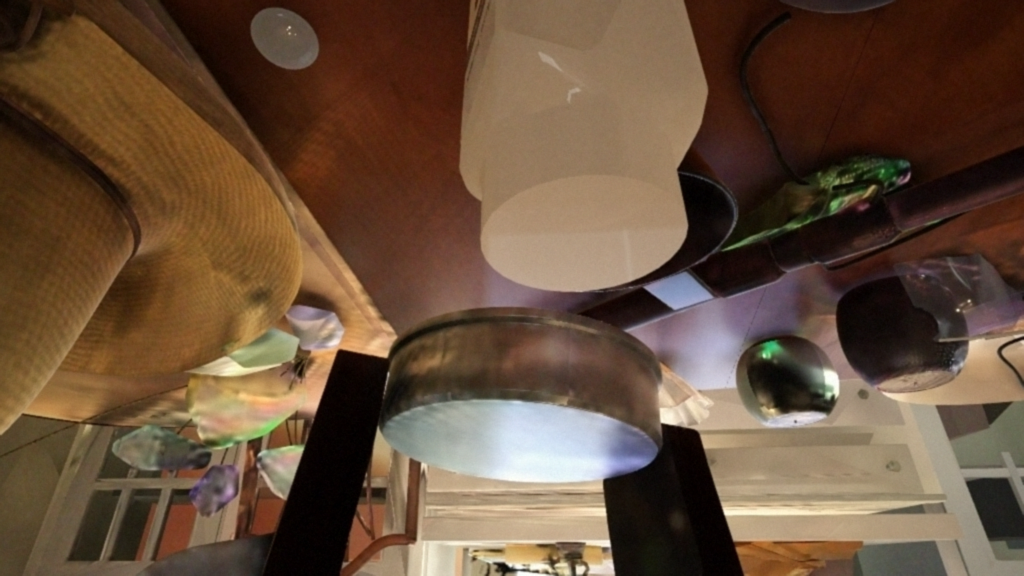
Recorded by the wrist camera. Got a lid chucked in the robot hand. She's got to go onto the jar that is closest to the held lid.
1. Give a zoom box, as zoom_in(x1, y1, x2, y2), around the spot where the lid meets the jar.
zoom_in(290, 6, 860, 576)
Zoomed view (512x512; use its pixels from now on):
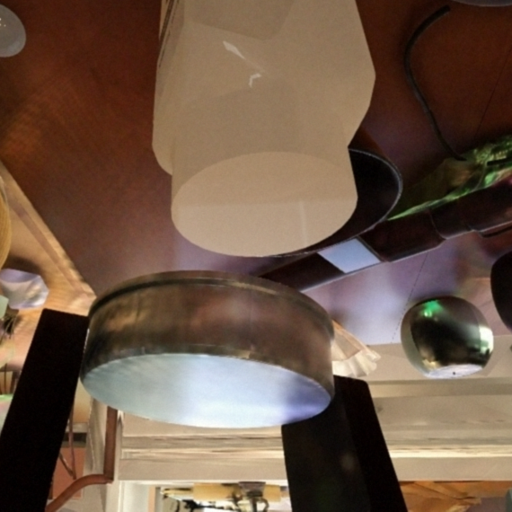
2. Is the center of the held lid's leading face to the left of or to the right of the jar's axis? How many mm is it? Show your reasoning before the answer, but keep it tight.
Leading end at (209, 331), jar at (261, 213)
Gap along the axis ≈ 25.4 mm
Pushed straight on, it lands at (207, 214)
Its miss has a component of 54.2 px to the left
Scale that way ≈ 4.84 px/mm
Offset = 54.2 / 4.84 = 11.2 mm
So: left, 11.2 mm
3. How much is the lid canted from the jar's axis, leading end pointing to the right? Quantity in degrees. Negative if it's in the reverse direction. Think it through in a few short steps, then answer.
Leading end at (209, 331)
10 mm back along its center line: (205, 386)
If it were straight, that would be at (209, 387)
The difference has a component of 4.1 px to the left
At about 5.85 px/mm, that's 4.1 / 5.85 = 0.7 mm
Its rear end leans asin(0.7 / 10) = 4° that way, so its leading end points to the right
So: 4
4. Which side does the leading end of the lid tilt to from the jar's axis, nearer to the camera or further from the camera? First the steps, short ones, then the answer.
Leading end at (209, 331)
10 mm back along its center line: (205, 386)
If it were straight, that would be at (209, 387)
The difference has a component of 1.2 px nearer to the camera
At about 1.38 px/mm, that's 1.2 / 1.38 = 0.9 mm
Its rear end leans asin(0.9 / 10) = 5° that way, so its leading end points further from the camera
So: further
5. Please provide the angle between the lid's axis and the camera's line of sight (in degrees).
67 degrees
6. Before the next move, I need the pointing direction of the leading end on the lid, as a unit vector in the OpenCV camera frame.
[0.08, -0.84, 0.54]
